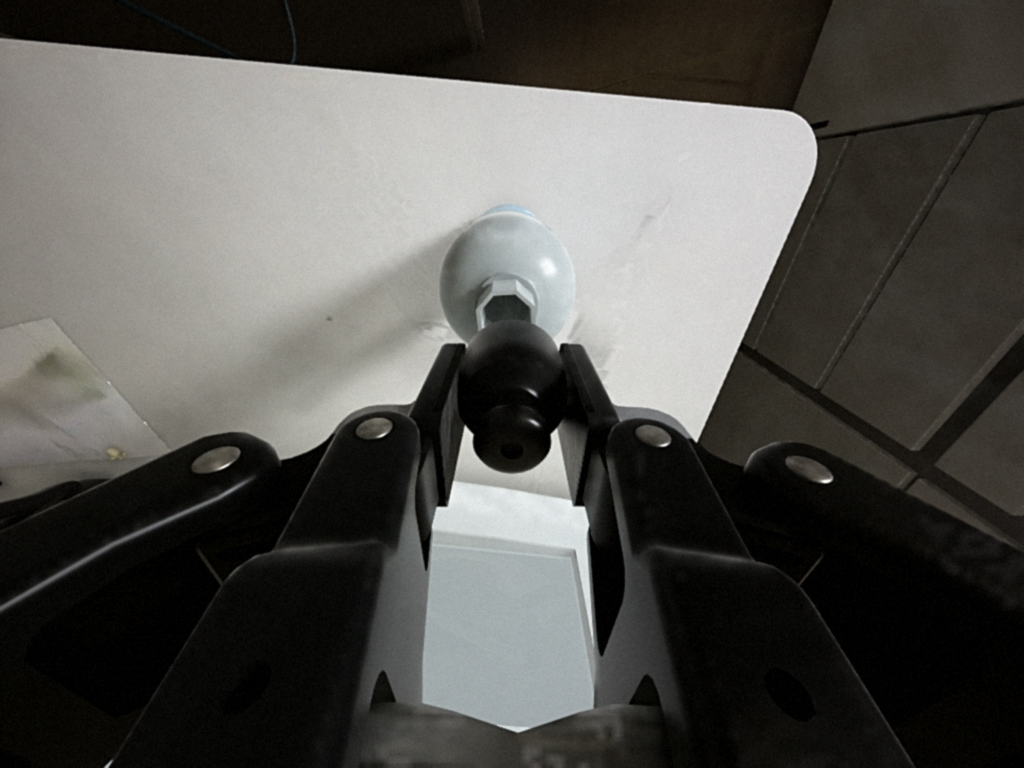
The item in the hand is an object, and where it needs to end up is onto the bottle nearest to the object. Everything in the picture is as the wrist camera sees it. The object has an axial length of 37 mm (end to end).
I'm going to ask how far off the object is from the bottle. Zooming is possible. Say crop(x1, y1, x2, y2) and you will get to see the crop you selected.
crop(390, 290, 640, 540)
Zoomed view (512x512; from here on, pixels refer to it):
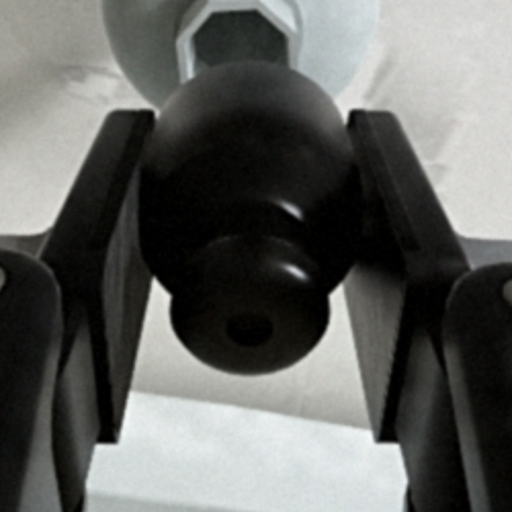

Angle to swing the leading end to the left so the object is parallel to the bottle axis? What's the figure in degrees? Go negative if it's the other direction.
0

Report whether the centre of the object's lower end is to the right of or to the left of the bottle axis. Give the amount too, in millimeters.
right, 1.9 mm

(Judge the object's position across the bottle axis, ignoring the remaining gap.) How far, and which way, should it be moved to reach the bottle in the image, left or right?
1.9 mm left

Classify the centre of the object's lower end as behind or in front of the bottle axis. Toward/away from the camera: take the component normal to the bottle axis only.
behind

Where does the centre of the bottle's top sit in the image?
(238, 61)

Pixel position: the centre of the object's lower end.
(250, 151)

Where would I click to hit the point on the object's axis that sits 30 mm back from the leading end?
(249, 284)

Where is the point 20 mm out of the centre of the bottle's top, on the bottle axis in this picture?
(237, 106)

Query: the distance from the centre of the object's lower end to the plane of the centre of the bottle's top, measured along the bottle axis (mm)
28.8 mm
